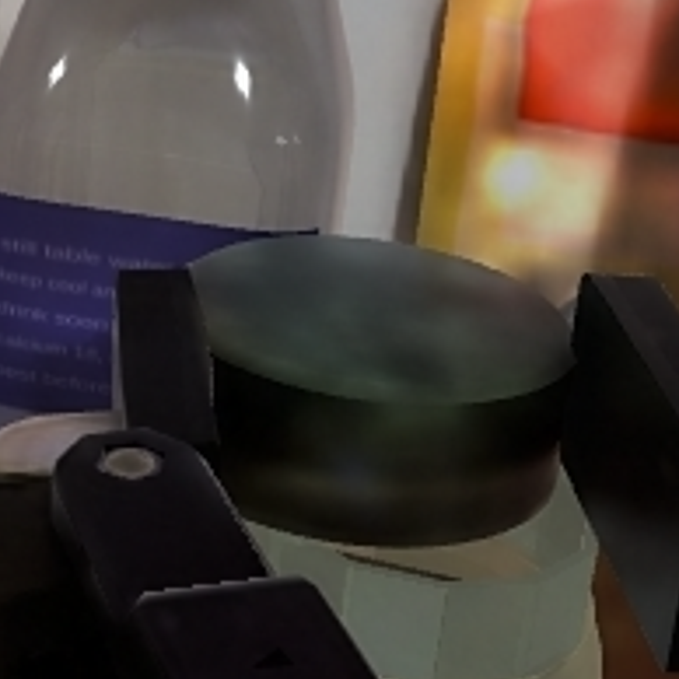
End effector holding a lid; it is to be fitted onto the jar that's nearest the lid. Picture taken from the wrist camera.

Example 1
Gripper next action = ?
Move the lid 8.6 mm right and 2.7 mm away from the camera. Then push it straight on.
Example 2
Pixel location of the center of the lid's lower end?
(349, 442)
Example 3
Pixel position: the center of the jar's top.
(422, 492)
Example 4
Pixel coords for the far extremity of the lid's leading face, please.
(364, 361)
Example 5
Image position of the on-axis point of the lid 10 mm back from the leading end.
(360, 357)
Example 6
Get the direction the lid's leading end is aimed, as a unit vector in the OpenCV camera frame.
[-0.08, 0.94, 0.34]
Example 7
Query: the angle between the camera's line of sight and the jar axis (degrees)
62
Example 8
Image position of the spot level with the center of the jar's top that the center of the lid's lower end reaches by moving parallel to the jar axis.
(342, 491)
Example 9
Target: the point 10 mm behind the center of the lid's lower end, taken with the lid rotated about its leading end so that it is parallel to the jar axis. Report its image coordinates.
(360, 358)
